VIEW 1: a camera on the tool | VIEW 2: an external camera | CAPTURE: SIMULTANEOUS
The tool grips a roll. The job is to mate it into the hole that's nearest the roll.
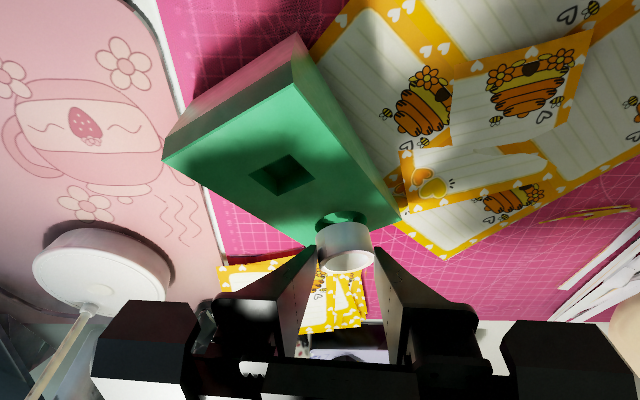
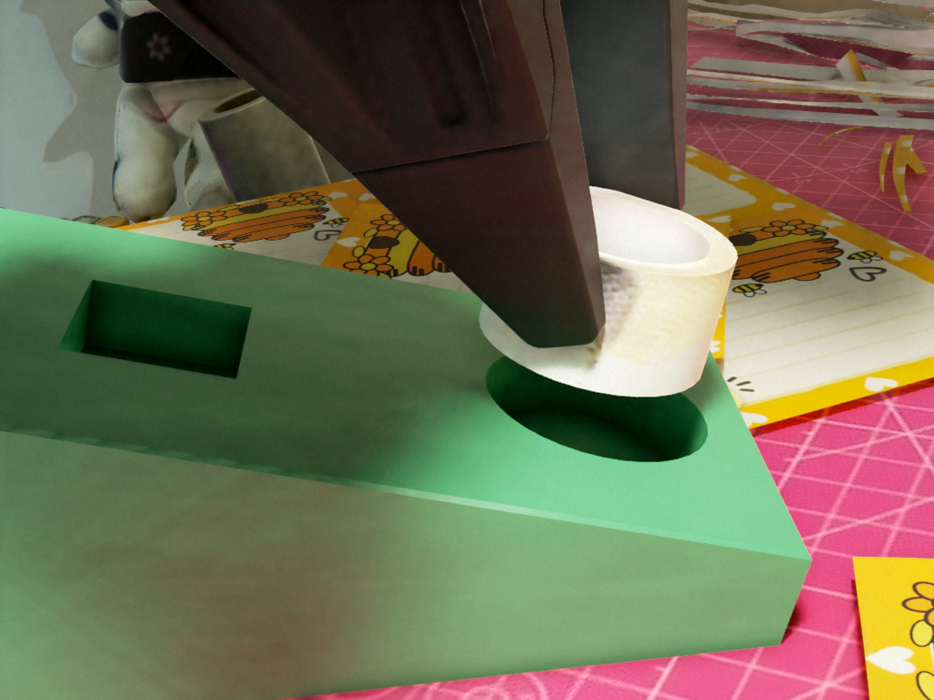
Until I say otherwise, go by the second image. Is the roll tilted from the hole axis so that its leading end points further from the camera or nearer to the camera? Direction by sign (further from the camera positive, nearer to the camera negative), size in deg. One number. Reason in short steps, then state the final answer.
Leading end at (590, 341)
10 mm back along its center line: (606, 281)
If it were straight, that would be at (607, 281)
The difference has a component of 0.0 px further from the camera
At about 2.33 px/mm, that's 0.0 / 2.33 = 0.0 mm
Its back end leans asin(0.0 / 10) = 0° that way
So: 0

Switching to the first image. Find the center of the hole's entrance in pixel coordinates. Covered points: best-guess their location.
(340, 224)

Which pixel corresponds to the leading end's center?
(341, 235)

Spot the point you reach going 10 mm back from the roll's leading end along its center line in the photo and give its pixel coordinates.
(344, 249)

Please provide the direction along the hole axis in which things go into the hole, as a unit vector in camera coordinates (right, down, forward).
[-0.13, -0.83, 0.54]

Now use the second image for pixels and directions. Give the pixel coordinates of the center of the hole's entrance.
(596, 402)

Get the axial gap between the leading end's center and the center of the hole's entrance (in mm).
9.6

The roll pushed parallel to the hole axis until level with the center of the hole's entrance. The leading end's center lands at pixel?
(575, 396)

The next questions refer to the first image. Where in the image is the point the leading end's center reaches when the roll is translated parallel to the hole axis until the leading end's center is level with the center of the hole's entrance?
(339, 222)
